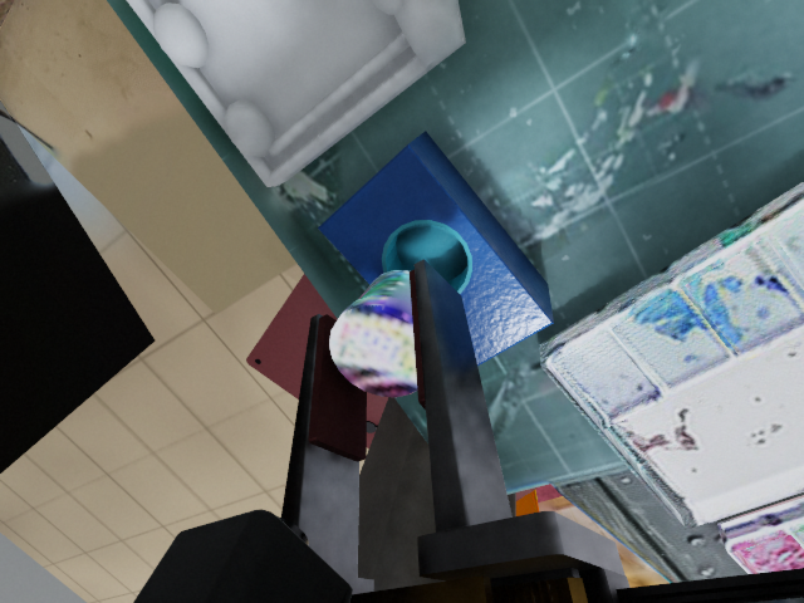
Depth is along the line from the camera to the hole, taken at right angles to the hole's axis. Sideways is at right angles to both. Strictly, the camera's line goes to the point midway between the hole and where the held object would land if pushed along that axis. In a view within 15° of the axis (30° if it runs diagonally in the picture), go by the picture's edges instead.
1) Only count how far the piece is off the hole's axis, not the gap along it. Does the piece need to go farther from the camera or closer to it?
Closer to the camera, by 9.9 mm.
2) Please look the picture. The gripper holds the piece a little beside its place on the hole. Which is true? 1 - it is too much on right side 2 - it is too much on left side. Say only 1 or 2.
2
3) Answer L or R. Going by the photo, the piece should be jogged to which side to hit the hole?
R
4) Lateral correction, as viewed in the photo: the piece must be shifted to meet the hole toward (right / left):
Right
